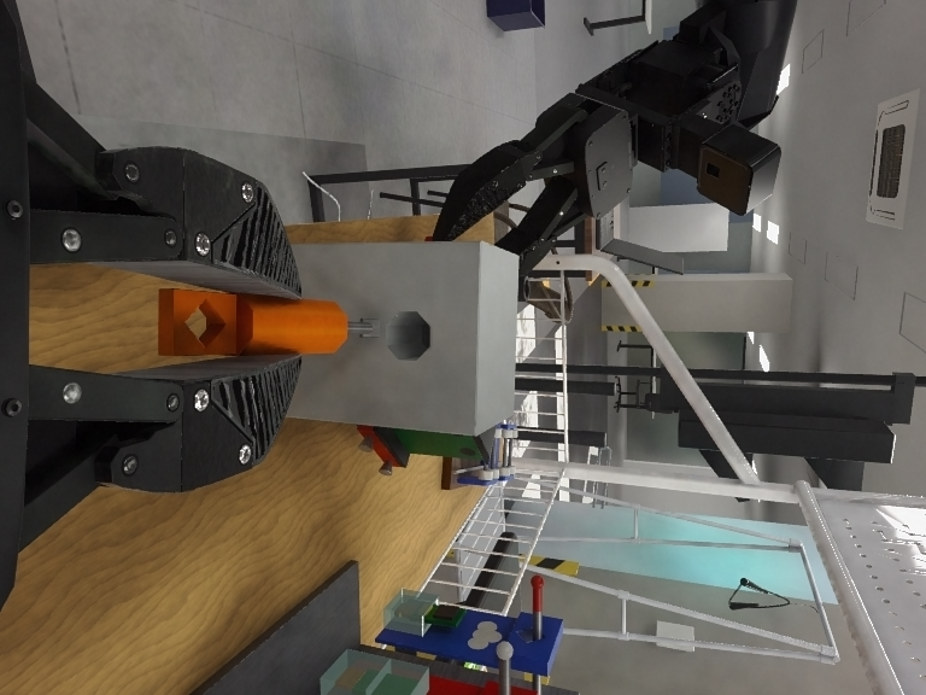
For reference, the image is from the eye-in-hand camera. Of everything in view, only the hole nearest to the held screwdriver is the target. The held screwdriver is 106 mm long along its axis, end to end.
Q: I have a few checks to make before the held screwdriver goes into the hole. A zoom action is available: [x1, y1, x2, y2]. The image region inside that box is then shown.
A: [300, 220, 530, 450]
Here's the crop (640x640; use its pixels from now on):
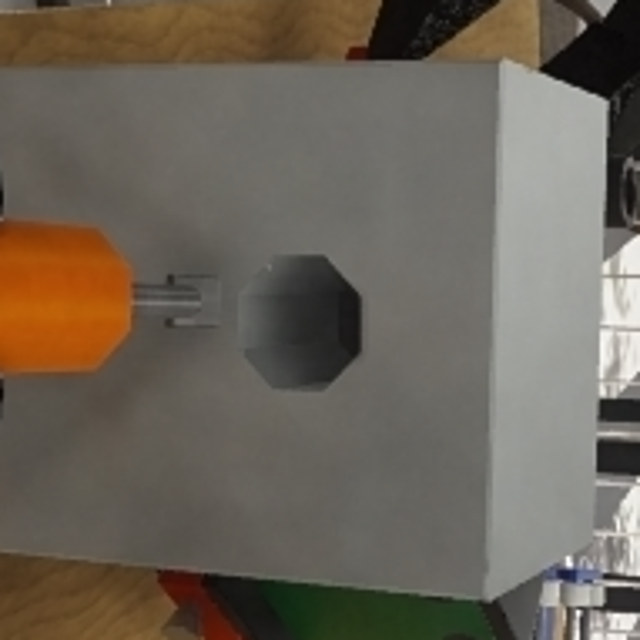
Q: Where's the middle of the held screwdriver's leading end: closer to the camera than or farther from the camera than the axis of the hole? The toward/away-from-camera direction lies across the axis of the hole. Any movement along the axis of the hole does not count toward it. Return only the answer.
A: farther
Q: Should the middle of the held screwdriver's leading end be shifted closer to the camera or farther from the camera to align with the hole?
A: closer
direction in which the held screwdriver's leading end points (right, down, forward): [0.41, -0.01, 0.91]
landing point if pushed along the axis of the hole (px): [232, 302]
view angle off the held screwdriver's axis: 32°
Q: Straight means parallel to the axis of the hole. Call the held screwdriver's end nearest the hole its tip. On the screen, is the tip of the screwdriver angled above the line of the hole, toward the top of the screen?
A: No
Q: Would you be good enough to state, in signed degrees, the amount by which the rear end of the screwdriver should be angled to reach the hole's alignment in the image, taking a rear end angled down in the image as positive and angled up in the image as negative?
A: +2°
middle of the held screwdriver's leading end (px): [216, 302]
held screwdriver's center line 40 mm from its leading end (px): [55, 297]
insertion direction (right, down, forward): [0.34, -0.04, 0.94]
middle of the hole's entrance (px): [298, 323]
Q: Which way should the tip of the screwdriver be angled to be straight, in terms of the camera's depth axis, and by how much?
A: Away from the camera, 4°
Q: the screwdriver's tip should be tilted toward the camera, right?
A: no
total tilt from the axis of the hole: 4°
